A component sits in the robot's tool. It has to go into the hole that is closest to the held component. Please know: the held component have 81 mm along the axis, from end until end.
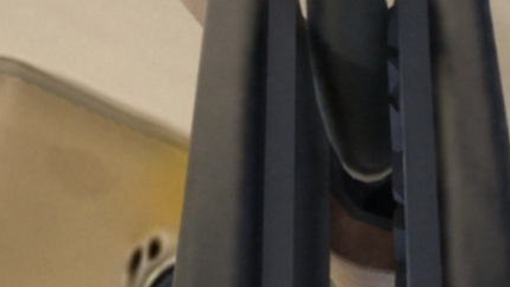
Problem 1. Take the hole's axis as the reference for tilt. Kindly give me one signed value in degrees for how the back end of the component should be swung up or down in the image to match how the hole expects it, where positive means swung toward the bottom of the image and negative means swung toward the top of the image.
+12°

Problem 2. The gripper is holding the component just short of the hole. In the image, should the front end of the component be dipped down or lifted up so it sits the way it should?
up

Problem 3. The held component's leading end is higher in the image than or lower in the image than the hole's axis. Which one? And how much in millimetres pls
lower, 0.5 mm

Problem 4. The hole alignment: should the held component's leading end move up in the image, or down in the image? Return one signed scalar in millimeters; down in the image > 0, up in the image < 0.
-0.5

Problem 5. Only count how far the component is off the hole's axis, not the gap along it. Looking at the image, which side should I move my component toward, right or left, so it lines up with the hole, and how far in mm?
Right, 2.1 mm

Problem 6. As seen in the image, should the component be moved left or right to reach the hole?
Right
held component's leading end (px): x=369, y=156
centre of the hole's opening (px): x=393, y=157
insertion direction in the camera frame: [0.12, 0.38, 0.92]
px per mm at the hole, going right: 10.9
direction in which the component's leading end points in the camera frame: [0.12, 0.57, 0.82]

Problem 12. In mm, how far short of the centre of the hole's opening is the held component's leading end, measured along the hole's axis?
Can't tell exactly when looking along the axis: about 0 to 8 mm. A side view would settle it.
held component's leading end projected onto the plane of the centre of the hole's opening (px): x=371, y=164
